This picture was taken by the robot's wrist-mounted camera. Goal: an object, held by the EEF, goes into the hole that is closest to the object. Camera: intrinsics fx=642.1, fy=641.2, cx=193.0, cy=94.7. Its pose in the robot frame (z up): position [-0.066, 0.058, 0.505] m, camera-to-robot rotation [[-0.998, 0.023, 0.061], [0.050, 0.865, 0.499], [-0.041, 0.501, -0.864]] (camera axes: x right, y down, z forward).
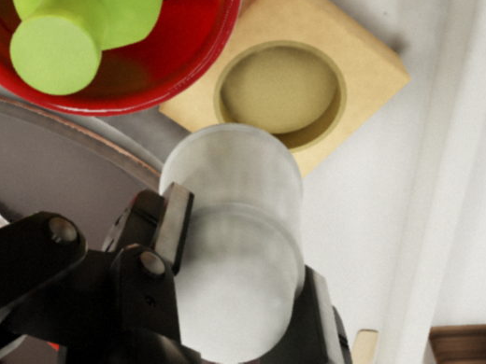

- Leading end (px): (230, 189)
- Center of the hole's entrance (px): (279, 100)
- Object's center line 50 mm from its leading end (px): (228, 270)
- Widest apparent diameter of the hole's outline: 122 px
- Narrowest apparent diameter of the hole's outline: 104 px
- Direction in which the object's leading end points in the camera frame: [0.07, -0.26, 0.96]
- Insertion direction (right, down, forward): [0.04, -0.50, 0.86]
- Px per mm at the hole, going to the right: 2.4
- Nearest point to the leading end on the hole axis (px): (294, 201)
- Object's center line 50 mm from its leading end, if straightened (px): (232, 312)
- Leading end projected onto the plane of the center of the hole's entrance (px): (229, 90)
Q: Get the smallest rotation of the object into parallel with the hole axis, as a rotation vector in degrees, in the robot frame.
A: [-15, -1, 0]
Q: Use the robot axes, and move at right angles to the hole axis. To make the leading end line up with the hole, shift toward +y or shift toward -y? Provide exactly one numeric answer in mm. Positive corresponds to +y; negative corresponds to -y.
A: +5
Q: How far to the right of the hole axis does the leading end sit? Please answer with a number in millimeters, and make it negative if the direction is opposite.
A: -20
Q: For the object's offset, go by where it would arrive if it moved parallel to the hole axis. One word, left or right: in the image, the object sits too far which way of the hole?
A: left
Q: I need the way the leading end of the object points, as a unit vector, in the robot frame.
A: [-0.02, 0.26, -0.97]
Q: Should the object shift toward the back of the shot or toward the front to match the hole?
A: Toward the back
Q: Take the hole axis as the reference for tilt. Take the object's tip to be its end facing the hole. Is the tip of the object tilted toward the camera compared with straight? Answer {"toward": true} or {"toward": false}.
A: {"toward": false}
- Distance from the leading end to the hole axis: 21 mm
